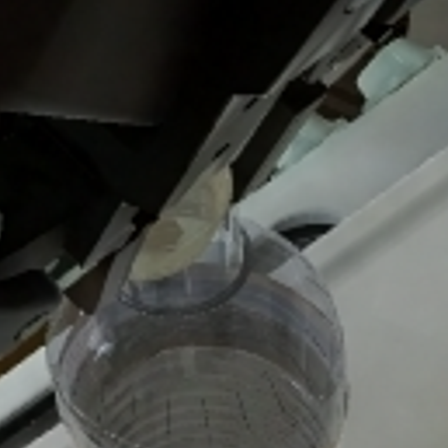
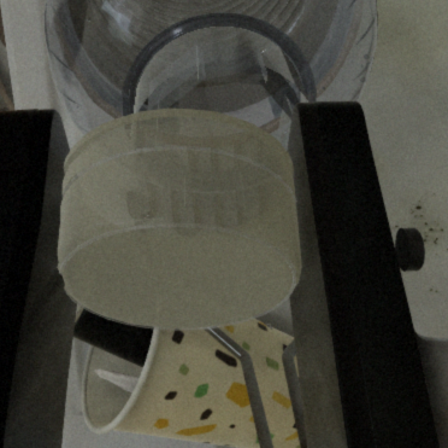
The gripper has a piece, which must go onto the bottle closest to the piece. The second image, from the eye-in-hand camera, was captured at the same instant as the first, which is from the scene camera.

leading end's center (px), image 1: [138, 207]
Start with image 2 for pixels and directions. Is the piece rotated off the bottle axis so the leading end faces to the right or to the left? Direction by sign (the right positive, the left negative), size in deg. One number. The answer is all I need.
+3
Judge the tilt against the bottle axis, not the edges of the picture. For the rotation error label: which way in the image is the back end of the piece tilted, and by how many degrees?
Left, 3°
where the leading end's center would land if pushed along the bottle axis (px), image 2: [177, 146]
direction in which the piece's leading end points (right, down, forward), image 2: [0.03, -0.82, 0.57]
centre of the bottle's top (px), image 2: [223, 145]
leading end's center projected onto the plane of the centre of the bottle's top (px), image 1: [144, 239]
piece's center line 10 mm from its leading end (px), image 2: [177, 259]
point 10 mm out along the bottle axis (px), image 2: [228, 186]
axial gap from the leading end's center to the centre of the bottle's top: 9.5 mm
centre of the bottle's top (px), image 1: [169, 221]
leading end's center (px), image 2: [177, 184]
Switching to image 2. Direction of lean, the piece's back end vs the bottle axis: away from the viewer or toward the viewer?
away
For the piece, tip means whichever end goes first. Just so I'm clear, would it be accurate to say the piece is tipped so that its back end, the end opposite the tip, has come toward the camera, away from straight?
No
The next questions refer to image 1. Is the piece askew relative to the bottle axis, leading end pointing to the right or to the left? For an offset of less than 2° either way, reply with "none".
left
